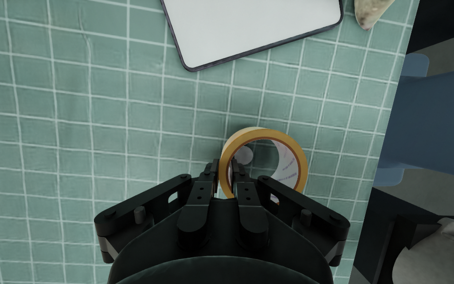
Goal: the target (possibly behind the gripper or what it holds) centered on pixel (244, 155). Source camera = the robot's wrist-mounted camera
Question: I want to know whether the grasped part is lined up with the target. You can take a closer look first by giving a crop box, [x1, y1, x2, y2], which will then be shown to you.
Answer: [190, 120, 290, 220]
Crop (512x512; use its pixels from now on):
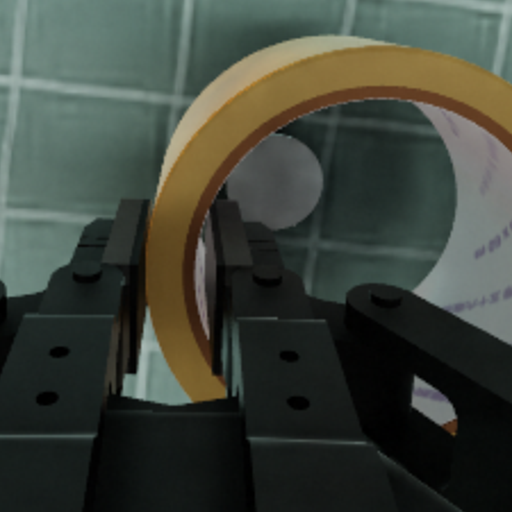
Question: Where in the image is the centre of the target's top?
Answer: (276, 184)
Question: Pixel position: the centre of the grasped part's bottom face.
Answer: (325, 202)
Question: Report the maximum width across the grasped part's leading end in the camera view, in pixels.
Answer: 336 px
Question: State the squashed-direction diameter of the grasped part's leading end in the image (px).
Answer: 319 px
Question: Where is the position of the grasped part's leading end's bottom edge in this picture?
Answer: (320, 357)
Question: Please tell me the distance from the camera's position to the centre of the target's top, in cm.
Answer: 20.3 cm
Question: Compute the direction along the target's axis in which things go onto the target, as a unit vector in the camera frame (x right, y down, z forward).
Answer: [-0.06, -0.15, 0.99]
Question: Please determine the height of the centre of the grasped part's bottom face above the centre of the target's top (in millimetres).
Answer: 6.8 mm
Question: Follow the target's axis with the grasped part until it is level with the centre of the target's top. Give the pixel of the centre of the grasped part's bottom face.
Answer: (319, 195)
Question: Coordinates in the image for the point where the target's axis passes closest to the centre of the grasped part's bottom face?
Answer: (280, 190)
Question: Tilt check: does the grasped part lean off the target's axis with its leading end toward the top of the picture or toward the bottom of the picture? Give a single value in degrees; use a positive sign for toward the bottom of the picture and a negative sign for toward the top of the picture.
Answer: 0.0
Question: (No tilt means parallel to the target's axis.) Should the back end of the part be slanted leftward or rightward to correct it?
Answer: It should be slanted rightward.
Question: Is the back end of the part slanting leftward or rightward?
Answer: It slants leftward.
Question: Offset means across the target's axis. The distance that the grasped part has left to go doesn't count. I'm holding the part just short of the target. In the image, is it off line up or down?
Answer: down
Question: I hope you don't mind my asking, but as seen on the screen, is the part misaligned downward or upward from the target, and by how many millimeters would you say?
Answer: Downward, 3.6 mm
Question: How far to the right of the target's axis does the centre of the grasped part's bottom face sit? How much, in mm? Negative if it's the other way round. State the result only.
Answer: 12.9
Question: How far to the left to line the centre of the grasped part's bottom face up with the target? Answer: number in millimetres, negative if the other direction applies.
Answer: 12.9
